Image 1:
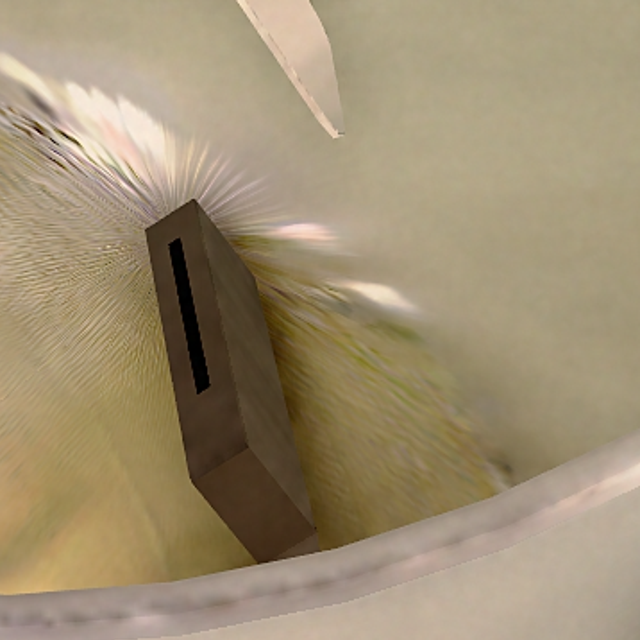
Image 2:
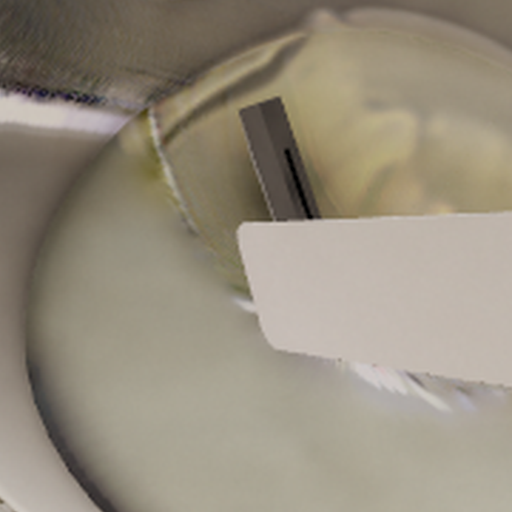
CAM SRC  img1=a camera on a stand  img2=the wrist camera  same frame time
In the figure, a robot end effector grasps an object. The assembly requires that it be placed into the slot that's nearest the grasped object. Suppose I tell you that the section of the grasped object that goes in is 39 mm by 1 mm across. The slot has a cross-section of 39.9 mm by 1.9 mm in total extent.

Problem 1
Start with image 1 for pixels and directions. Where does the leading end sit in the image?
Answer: (335, 90)

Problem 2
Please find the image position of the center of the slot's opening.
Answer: (188, 312)

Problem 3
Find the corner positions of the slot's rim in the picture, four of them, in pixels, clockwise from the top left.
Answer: (168, 244), (180, 237), (210, 386), (197, 394)

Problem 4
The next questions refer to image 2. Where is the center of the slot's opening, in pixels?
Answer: (306, 208)

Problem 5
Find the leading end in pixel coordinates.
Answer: (250, 285)

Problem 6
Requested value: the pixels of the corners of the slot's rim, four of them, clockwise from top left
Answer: (283, 149), (288, 148), (329, 267), (324, 269)

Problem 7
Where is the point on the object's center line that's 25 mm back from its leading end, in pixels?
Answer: (287, 288)

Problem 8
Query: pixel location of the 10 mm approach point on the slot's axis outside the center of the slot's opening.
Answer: (321, 206)

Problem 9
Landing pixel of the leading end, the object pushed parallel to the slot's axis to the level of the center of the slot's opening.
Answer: (239, 286)

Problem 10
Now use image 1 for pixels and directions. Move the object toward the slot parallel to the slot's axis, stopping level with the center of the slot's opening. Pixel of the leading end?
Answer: (368, 136)

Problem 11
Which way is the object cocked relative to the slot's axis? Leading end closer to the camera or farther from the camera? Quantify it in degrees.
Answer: 2° closer

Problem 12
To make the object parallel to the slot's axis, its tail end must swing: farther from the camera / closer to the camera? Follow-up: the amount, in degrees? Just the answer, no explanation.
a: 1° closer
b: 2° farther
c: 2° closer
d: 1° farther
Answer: c

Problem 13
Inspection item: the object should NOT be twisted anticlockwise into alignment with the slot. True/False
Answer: False

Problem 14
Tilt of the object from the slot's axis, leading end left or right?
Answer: left

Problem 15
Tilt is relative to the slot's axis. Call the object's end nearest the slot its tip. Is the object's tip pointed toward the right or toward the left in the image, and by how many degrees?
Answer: Toward the left, 2°

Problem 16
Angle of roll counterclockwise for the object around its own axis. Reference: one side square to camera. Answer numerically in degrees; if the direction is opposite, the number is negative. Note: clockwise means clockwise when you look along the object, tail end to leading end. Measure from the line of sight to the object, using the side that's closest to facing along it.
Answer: -10

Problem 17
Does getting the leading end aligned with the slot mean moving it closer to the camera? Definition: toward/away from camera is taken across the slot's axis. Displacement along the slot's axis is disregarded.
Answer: yes

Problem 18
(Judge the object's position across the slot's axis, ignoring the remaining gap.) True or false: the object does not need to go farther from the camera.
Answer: True

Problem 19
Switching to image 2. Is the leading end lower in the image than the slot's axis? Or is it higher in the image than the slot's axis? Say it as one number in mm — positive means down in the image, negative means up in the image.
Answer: 22

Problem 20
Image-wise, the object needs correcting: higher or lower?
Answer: Higher
